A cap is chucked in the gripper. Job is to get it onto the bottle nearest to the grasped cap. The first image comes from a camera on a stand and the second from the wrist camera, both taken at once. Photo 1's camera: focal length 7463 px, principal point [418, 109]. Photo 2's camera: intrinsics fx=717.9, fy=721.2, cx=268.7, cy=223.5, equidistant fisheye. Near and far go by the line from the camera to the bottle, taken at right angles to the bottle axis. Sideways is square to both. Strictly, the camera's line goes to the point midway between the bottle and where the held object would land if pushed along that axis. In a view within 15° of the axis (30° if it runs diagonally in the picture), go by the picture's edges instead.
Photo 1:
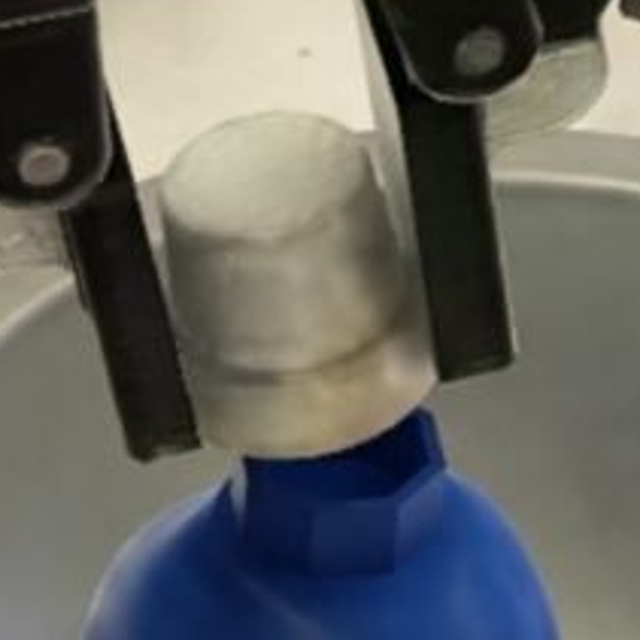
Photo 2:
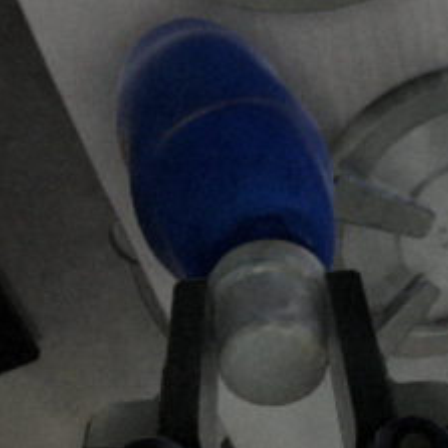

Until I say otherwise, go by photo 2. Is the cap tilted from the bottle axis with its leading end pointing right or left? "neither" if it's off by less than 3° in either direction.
Right

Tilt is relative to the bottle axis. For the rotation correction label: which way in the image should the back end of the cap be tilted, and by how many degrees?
Right, 11°

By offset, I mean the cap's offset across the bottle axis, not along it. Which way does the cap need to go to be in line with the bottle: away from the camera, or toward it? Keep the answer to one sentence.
It needs to go away from the camera.
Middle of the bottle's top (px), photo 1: [339, 444]
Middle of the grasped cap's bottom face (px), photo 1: [307, 373]
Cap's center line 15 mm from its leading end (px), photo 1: [280, 246]
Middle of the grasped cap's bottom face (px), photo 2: [268, 292]
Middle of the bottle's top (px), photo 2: [273, 271]
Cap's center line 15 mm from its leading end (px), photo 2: [272, 338]
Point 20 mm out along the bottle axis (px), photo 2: [300, 326]
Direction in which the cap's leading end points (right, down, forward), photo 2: [-0.05, -0.47, 0.88]
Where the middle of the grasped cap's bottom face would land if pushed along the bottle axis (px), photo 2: [259, 272]
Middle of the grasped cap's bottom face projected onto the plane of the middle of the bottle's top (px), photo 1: [304, 443]

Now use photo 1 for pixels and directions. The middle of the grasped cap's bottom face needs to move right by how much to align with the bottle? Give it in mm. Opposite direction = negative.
+3.2

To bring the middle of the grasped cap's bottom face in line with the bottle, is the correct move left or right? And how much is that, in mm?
3.2 mm right
